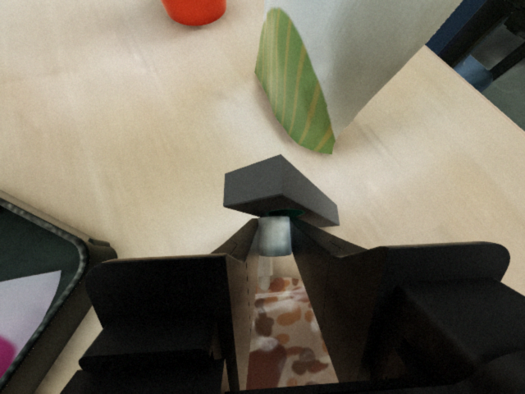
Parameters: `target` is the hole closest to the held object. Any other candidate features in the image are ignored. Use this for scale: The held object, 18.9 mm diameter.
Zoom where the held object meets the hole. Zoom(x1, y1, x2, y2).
zoom(220, 180, 330, 290)
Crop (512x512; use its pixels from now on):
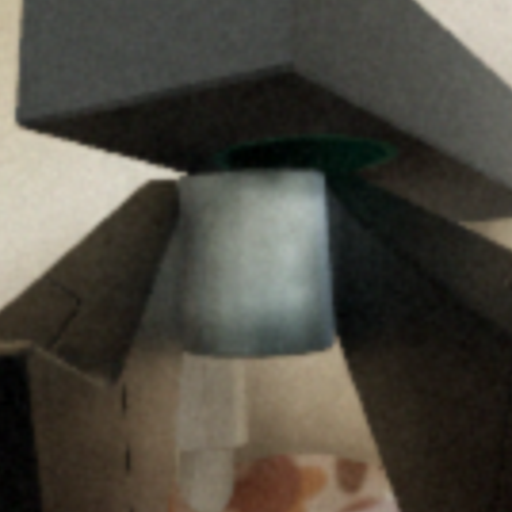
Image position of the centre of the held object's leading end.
(249, 174)
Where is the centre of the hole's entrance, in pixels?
(304, 157)
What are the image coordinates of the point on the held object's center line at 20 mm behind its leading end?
(257, 337)
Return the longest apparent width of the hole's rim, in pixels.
163 px
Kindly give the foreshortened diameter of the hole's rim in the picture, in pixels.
35 px
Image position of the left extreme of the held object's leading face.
(175, 177)
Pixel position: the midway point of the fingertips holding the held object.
(235, 215)
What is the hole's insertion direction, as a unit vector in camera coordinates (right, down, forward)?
[-0.01, -0.95, 0.31]
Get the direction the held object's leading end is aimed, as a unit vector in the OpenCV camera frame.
[-0.03, -0.98, 0.21]
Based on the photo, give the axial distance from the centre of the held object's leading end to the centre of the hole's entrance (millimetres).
1.2 mm
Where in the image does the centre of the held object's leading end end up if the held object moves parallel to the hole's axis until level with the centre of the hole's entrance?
(249, 165)
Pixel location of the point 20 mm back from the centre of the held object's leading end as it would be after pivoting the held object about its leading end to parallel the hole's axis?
(254, 338)
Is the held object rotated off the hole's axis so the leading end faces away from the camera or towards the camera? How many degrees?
Towards, 6°
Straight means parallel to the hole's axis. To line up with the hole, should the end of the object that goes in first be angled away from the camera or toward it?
away
